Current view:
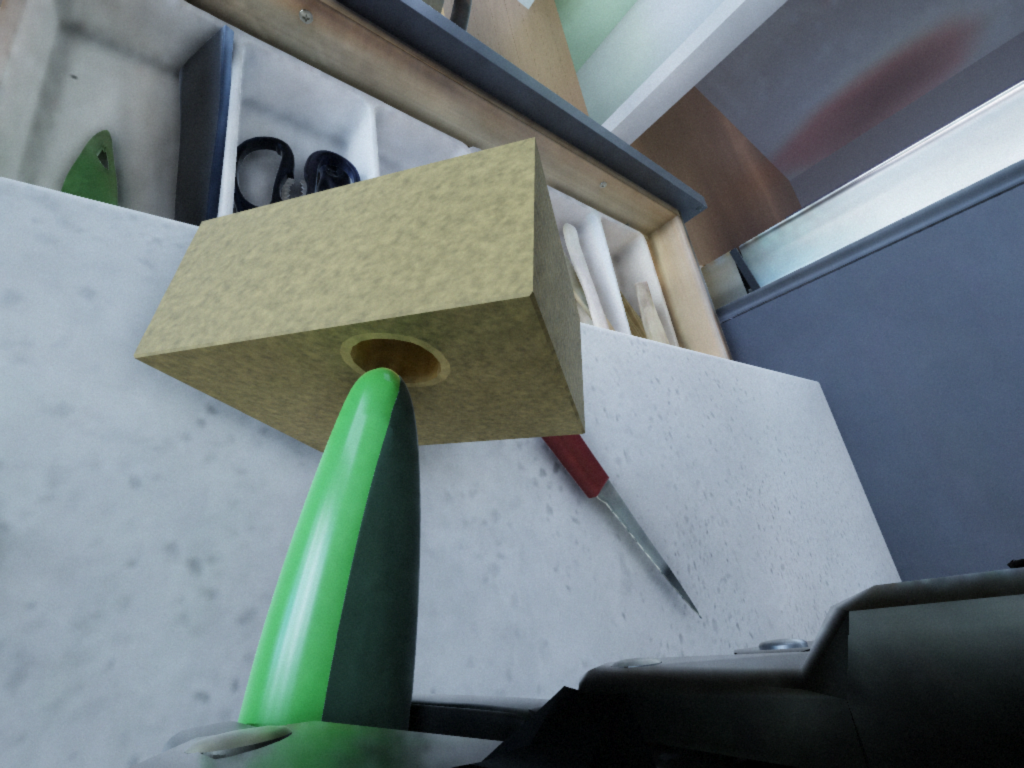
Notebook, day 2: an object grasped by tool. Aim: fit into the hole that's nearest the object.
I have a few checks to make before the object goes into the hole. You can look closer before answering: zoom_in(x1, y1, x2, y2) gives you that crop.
zoom_in(120, 260, 610, 750)
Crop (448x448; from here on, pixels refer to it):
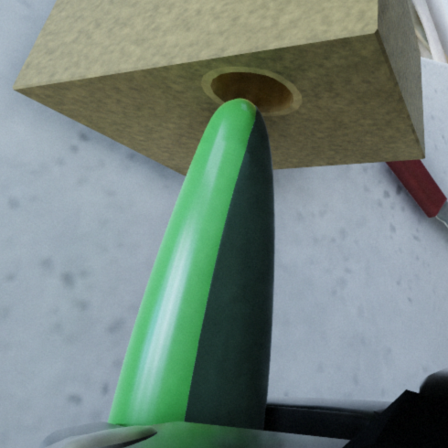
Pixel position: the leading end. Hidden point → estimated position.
(241, 100)
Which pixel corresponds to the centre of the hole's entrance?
(253, 94)
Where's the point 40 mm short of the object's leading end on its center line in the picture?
(206, 333)
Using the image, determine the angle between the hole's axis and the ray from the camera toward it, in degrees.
61.1 degrees
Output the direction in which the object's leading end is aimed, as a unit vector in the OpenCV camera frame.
[0.01, -0.90, 0.44]
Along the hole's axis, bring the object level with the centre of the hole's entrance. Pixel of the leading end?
(243, 93)
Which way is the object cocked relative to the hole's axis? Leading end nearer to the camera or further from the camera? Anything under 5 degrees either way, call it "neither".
neither
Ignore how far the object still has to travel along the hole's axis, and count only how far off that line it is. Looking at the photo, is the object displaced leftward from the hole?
Yes
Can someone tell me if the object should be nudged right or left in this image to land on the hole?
It should be nudged right.
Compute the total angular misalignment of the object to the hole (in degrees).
2.1 degrees
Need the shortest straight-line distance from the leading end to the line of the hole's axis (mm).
1.9 mm
